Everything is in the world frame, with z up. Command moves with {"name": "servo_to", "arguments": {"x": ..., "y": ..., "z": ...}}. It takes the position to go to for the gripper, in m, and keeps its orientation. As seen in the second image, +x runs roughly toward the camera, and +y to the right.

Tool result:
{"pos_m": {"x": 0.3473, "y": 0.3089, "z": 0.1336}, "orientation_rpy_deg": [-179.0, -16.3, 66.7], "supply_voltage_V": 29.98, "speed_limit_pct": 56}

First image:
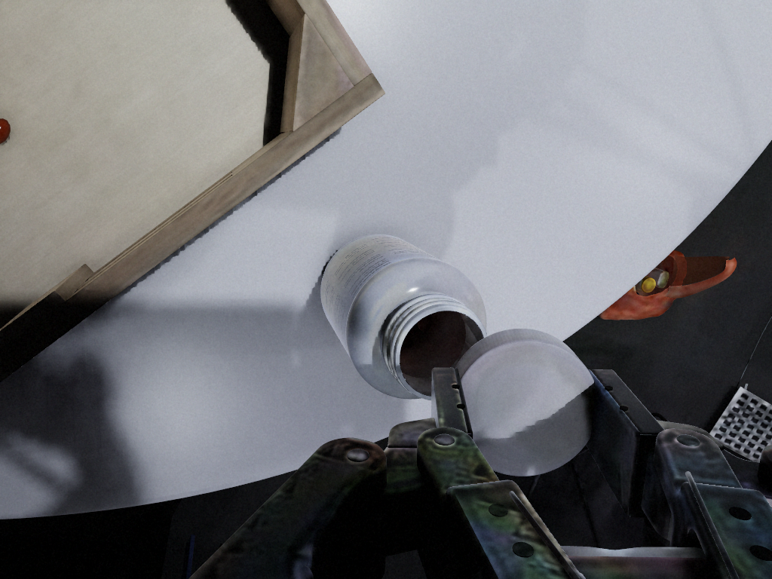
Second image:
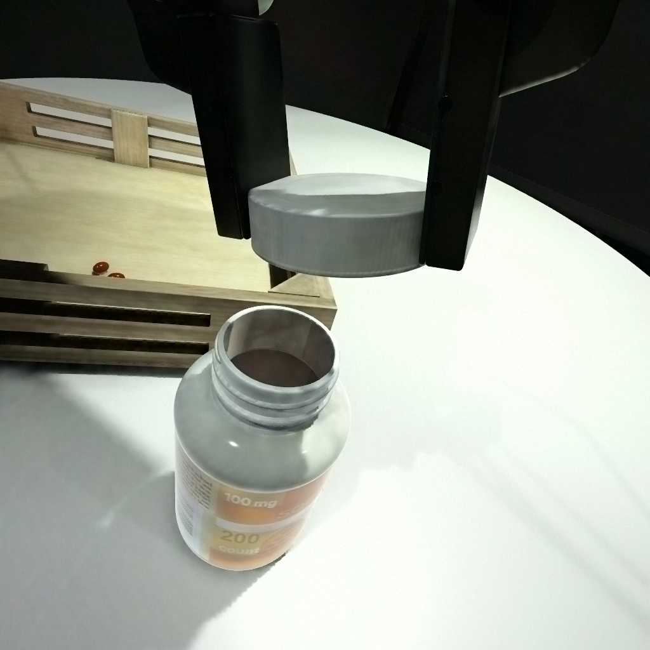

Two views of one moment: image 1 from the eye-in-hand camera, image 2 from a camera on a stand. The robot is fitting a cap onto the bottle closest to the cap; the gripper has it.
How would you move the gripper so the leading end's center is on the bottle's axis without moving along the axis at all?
{"name": "servo_to", "arguments": {"x": 0.3438, "y": 0.3007, "z": 0.1336}}
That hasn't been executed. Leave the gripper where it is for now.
{"name": "servo_to", "arguments": {"x": 0.3473, "y": 0.3089, "z": 0.1336}}
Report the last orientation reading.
[-179.0, -16.3, 66.7]
